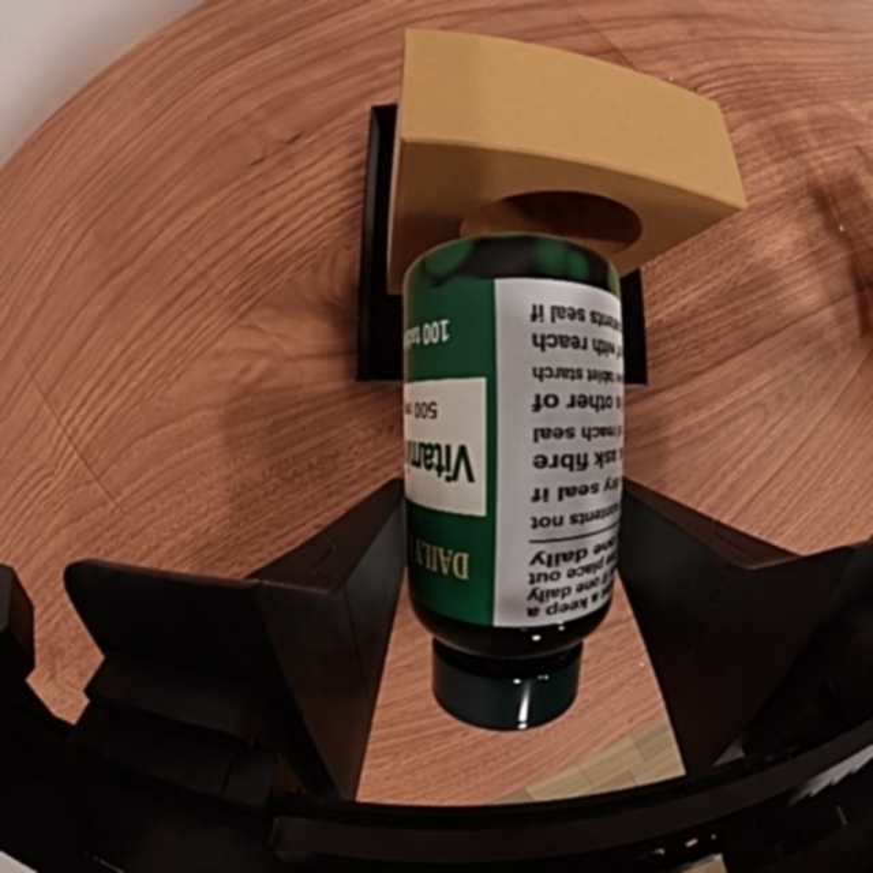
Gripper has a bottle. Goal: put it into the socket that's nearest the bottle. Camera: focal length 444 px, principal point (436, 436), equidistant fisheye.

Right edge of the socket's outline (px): (640, 235)
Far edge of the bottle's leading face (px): (515, 289)
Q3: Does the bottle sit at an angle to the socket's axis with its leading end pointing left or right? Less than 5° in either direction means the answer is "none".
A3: none
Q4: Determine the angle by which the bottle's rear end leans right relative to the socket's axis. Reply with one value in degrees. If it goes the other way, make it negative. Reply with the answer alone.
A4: 0
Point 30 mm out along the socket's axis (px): (557, 340)
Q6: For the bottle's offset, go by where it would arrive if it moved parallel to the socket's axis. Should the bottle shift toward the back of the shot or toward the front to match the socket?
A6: Toward the back
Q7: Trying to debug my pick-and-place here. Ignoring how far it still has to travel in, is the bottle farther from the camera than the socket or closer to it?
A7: Closer
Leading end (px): (510, 264)
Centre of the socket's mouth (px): (551, 234)
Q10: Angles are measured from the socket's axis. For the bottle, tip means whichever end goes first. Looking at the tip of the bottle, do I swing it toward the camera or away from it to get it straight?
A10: Away
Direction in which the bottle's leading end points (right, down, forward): [-0.01, -1.00, -0.06]
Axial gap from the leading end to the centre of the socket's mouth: 14.7 mm
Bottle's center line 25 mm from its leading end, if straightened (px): (513, 370)
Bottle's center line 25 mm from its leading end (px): (513, 370)
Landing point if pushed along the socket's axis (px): (507, 209)
